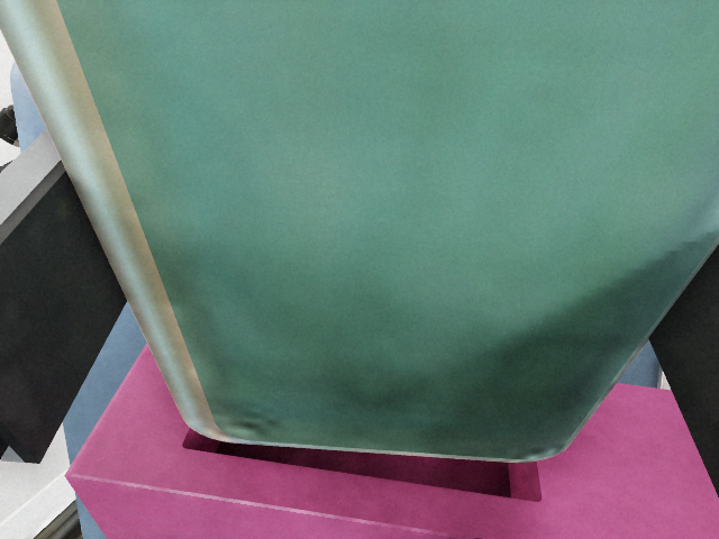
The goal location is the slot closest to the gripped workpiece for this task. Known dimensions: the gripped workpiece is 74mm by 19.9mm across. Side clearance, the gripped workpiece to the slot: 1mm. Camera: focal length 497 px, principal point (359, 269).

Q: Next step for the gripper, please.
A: Swing the gripped workpiece's rear end 6 degrees away from the viewer, pivoting on its leading end. Turn it 5 degrees clockwise, as seen from its rear end. Move the gripped workpiece 2 mm to the left. Then guide it straight in.
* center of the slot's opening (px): (363, 428)
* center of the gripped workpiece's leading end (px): (373, 409)
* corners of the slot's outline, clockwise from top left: (216, 367), (529, 410), (542, 502), (180, 448)
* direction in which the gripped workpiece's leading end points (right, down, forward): [-0.03, 0.69, 0.72]
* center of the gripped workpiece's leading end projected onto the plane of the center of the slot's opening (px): (372, 427)
